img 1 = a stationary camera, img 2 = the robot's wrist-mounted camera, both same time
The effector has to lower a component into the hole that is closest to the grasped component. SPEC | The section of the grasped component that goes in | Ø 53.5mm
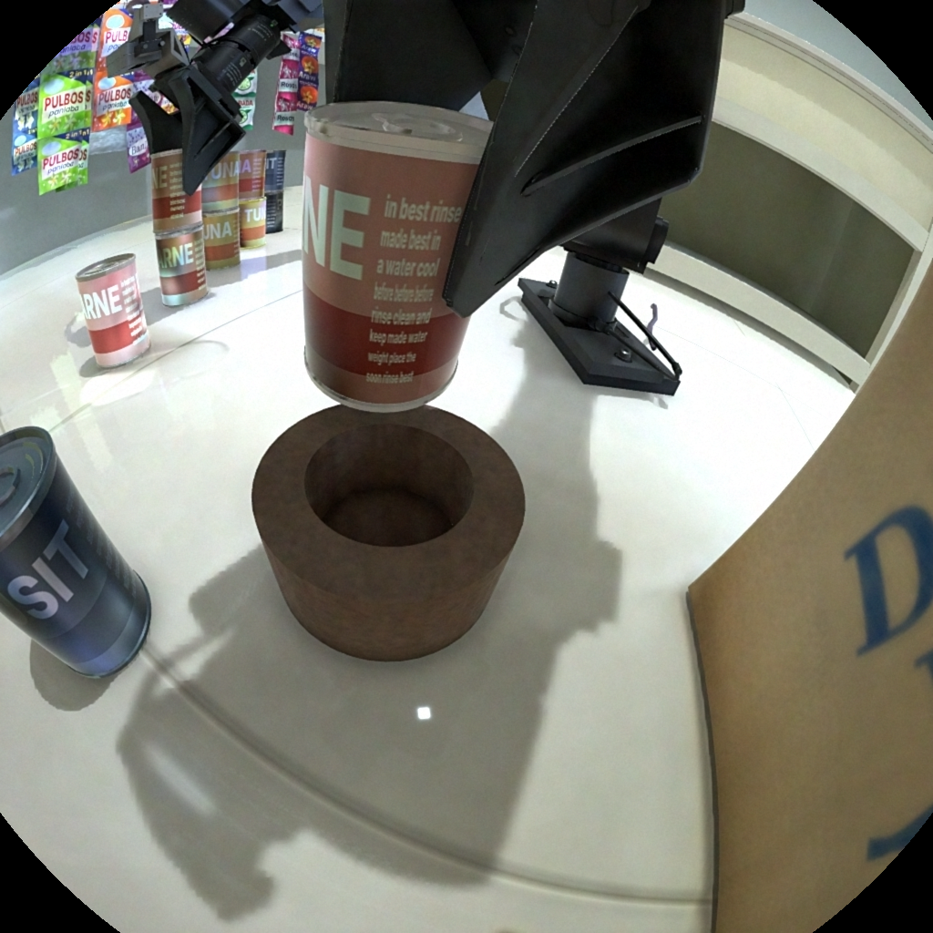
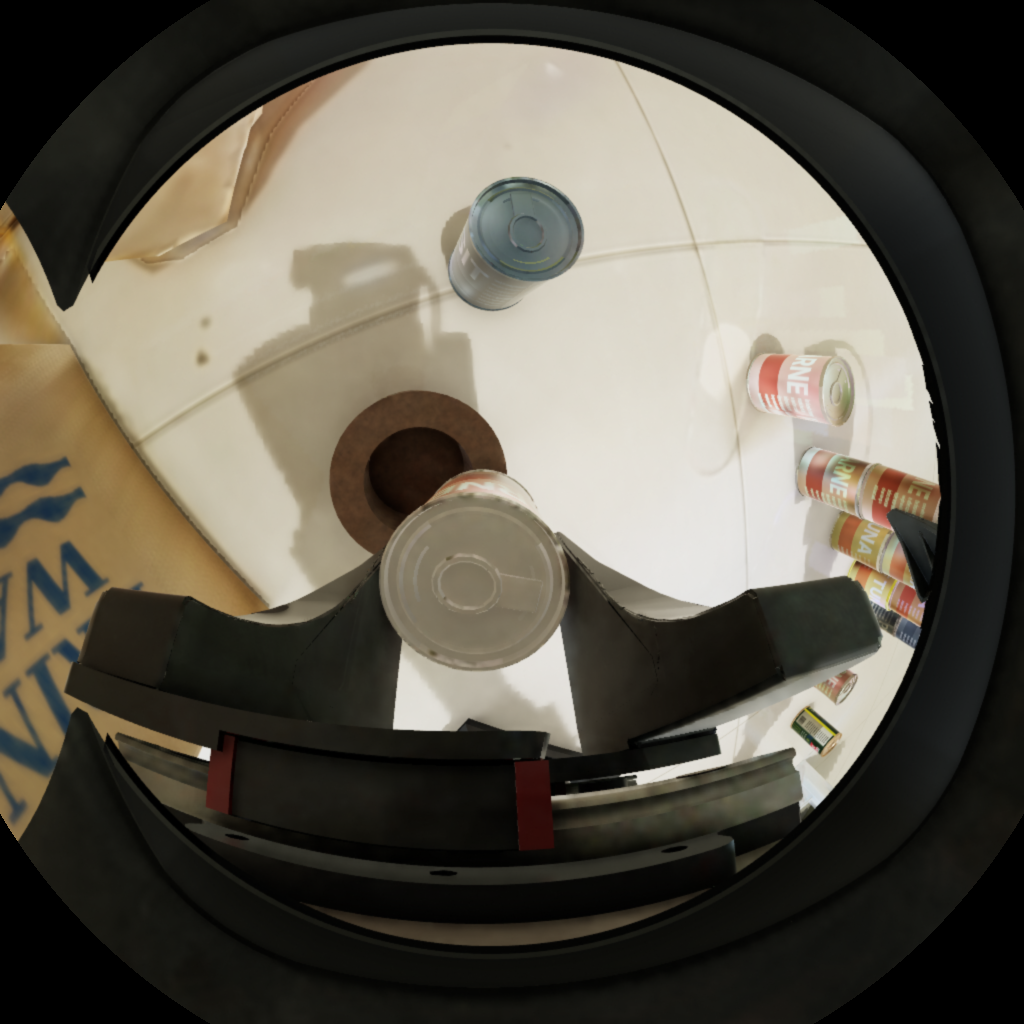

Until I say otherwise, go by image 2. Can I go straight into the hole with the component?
Not yet. Tilt the component's back end 9 degrees right and 12 degrees away from the camera, pivoting on its leading end. Shift the component 20.0 mm left and 24.0 mm towards the camera. Then slide it straight in.
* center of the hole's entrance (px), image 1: (389, 476)
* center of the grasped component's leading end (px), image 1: (381, 353)
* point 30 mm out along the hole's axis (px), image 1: (394, 401)
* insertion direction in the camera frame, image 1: [-0.17, 0.72, 0.67]
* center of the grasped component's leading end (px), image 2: (482, 527)
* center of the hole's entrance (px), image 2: (419, 483)
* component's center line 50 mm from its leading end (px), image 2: (478, 557)
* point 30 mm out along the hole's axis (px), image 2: (422, 498)
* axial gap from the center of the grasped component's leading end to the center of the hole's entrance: 28.8 mm
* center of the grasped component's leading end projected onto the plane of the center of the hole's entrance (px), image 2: (471, 509)
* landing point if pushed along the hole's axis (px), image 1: (377, 419)

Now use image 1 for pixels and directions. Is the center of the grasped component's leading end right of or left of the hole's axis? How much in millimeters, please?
left, 5.2 mm

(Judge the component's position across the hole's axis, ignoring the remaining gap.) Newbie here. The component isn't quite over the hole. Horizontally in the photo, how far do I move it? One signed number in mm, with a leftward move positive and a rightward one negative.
-5.2 mm
